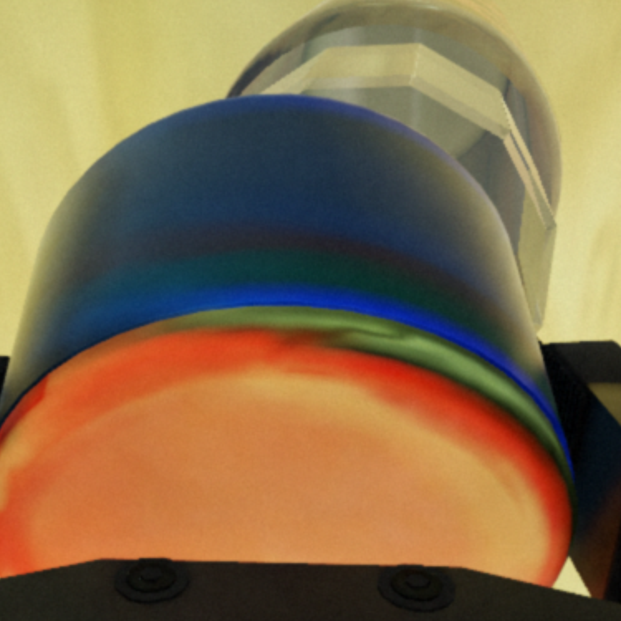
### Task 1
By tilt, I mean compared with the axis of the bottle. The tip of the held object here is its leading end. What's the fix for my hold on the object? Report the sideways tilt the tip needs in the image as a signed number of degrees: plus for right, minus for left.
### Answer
14°
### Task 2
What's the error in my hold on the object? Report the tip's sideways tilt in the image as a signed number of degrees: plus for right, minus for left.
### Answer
-14°
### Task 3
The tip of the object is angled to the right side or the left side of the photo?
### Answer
It is angled to the left side.
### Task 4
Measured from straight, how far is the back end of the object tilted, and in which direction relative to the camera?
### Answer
13°, away from the camera
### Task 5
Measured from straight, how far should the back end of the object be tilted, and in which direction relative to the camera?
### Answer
13°, toward the camera
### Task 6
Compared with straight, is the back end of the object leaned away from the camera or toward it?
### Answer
Away from the camera
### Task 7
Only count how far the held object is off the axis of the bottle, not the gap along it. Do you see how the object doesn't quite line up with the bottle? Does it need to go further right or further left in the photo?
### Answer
It needs to go further right.
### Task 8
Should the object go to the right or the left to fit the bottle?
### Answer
It should go to the right.
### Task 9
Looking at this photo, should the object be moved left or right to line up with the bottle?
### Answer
It should be moved right.
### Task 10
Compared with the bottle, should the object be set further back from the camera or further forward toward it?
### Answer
Further forward
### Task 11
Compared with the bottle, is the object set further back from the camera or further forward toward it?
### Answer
Further back
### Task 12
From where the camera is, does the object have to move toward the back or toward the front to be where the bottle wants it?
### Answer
front
